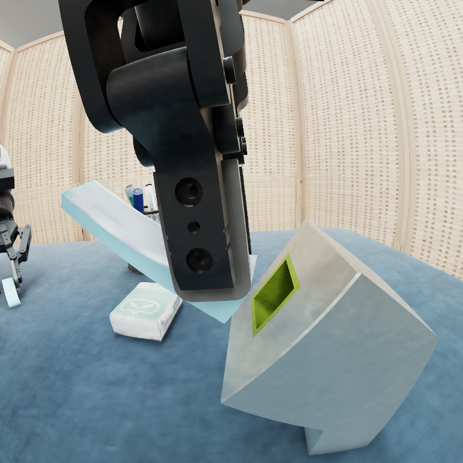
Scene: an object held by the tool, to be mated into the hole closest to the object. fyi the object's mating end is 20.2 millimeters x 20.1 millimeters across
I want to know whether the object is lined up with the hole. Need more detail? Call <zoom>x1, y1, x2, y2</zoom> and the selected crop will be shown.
<zoom>60, 160, 320, 420</zoom>
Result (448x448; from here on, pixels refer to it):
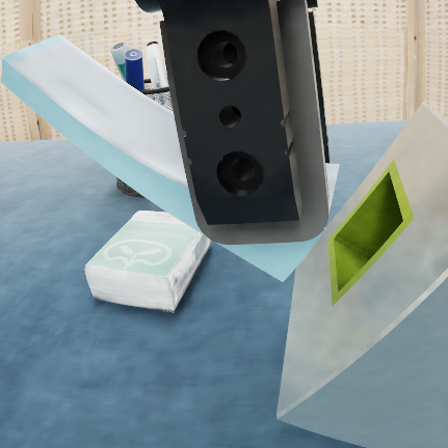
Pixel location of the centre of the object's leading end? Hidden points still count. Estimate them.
[313, 228]
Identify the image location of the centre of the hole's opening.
[363, 231]
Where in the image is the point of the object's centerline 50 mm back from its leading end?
[110, 101]
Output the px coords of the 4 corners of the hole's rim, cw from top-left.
[388, 171], [406, 218], [334, 296], [333, 238]
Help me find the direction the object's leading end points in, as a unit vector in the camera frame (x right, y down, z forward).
[0.85, 0.52, 0.07]
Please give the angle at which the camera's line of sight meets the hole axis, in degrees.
68 degrees
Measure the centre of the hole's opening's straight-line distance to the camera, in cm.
9.0 cm
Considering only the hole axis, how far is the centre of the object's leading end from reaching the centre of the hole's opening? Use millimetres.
11.8 mm
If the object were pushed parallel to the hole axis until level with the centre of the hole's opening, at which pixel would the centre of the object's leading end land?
[359, 254]
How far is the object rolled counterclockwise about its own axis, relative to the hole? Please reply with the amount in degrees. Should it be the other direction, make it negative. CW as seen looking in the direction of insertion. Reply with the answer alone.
-14
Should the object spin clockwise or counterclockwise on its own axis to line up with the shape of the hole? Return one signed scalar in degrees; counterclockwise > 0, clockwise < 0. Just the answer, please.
14
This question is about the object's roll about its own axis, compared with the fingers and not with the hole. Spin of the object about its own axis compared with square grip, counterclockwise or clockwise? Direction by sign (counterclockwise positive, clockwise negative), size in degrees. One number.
-16
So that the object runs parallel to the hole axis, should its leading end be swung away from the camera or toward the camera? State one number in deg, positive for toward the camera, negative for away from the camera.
-1
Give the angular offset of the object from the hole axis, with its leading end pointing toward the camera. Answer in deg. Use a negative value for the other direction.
1
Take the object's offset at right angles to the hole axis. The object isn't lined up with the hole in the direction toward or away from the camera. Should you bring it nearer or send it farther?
Farther
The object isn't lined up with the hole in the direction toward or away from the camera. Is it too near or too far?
Too near
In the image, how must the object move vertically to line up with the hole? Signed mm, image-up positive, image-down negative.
+5.0 mm
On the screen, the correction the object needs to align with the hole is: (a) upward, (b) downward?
(a) upward
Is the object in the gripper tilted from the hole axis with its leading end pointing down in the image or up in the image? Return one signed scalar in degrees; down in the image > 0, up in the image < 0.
-1
